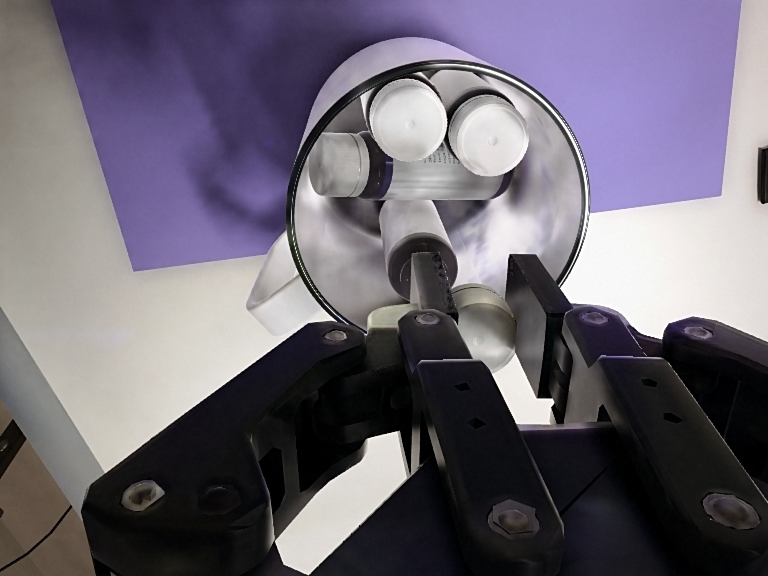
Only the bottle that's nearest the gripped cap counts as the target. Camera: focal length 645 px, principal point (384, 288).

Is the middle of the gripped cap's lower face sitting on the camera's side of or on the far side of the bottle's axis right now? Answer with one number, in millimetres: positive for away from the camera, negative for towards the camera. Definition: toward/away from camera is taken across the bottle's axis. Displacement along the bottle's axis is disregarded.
-1

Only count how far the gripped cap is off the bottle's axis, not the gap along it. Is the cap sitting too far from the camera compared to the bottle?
No

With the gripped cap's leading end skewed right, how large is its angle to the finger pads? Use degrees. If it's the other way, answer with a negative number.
0

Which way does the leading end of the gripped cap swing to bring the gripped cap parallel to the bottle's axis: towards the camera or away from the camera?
towards

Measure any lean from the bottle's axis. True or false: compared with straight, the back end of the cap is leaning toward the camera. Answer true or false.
true
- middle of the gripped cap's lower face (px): (470, 320)
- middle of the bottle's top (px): (425, 282)
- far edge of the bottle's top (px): (433, 303)
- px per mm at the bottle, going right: 3.1
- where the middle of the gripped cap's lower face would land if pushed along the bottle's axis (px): (451, 269)
